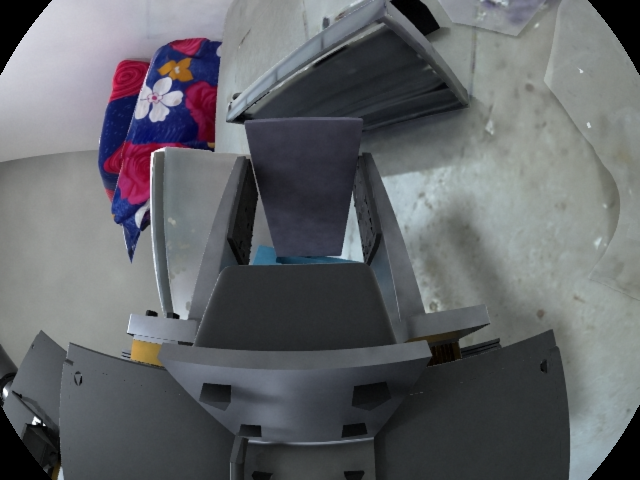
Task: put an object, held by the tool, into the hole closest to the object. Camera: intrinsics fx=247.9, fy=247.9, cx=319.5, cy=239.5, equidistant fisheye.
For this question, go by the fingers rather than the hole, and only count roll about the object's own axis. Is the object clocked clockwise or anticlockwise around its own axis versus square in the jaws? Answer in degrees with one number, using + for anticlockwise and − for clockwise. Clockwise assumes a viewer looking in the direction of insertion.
-1

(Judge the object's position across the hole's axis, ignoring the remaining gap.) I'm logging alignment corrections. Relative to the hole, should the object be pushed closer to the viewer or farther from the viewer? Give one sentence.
It should be pushed closer to the viewer.

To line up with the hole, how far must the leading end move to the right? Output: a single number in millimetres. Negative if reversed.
1.7

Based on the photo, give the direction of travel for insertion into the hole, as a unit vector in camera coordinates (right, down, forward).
[-0.01, 0.53, 0.85]

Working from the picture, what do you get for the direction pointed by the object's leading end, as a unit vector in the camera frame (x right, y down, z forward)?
[-0.02, 0.54, 0.84]

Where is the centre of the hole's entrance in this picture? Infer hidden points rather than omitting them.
(311, 263)

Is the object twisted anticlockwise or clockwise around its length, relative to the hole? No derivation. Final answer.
Anticlockwise

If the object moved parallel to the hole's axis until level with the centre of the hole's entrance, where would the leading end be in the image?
(308, 257)

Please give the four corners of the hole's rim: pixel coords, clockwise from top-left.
(278, 252), (348, 264), (346, 274), (275, 262)

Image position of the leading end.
(308, 255)

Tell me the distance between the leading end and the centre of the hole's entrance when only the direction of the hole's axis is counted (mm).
3.1 mm

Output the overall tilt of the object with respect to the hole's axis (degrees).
0°
